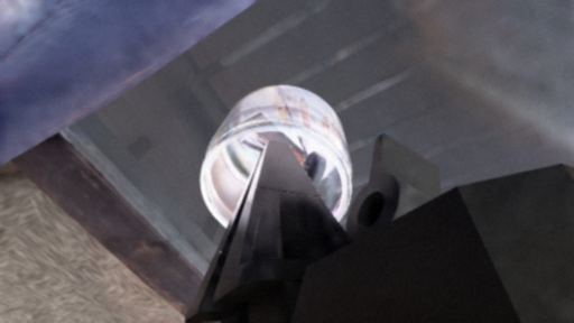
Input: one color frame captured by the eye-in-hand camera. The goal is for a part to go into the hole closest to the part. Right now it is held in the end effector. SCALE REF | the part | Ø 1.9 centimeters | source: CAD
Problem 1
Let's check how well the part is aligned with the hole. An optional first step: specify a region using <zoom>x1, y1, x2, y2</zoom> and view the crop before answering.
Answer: <zoom>210, 40, 450, 280</zoom>
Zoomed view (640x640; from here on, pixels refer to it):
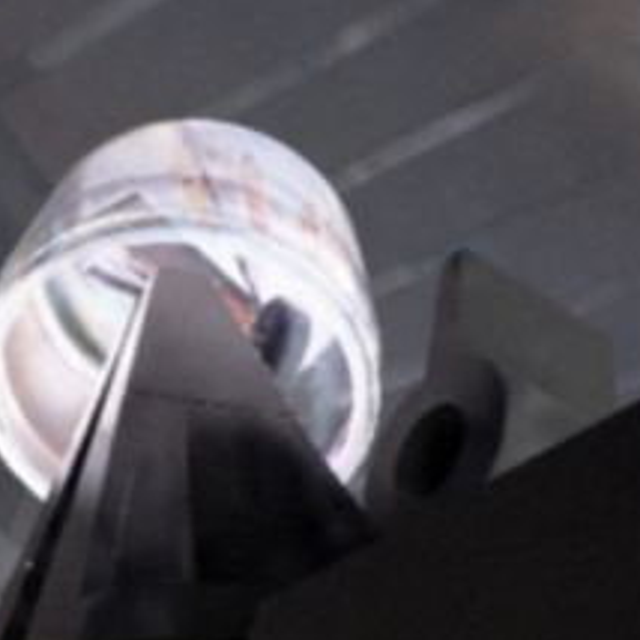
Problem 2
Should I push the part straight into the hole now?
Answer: Not yet. Swing the part's rear end 5.7° toward the top of the picture and 4.7° further from the camera, pivoting on its leading end. Shift the part 3.3 mm toward the bottom of the picture and 8.8 mm nearer to the camera. Then push it straight in.
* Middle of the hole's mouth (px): [428, 451]
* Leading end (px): [284, 352]
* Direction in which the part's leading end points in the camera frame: [0.88, 0.37, 0.29]
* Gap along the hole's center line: 30.2 mm
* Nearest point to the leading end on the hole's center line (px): [289, 375]
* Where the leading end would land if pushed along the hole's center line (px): [415, 424]
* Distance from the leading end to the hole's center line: 9.4 mm
